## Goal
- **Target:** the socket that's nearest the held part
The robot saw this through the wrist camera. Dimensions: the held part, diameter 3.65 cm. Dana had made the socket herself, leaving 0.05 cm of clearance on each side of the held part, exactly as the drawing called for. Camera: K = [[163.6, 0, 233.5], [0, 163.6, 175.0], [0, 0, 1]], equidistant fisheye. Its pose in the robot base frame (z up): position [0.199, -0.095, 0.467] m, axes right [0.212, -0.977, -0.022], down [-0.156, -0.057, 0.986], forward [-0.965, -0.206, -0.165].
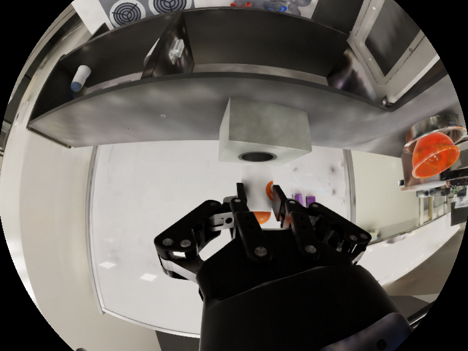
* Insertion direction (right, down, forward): [0.02, -0.99, 0.16]
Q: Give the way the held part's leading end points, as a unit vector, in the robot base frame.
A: [-0.08, -0.04, -1.00]
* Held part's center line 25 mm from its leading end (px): (257, 193)
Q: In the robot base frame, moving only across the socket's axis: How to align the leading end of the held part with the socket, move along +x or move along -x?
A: -x
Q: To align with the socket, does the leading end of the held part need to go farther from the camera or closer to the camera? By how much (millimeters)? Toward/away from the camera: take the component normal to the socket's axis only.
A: Can't tell exactly from this view: somewhere between 9.0 mm farther and 27.0 mm farther. I'd look again from closer, or from another side.
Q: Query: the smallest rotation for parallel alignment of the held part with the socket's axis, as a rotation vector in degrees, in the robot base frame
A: [2, -5, 0]
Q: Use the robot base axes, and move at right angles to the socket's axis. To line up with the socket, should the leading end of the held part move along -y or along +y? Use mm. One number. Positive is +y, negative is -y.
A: -4.8
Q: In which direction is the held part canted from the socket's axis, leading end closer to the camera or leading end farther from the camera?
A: Farther
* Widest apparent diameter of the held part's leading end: 34 px
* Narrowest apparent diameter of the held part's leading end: 10 px
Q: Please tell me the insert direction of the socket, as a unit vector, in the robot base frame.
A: [0.00, 0.00, -1.00]
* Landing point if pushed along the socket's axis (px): (257, 154)
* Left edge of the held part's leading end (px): (240, 169)
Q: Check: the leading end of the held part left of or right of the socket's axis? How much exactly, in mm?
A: 0.4 mm left
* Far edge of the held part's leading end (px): (257, 174)
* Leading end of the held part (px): (257, 169)
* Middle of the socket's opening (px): (257, 157)
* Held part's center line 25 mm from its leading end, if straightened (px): (257, 193)
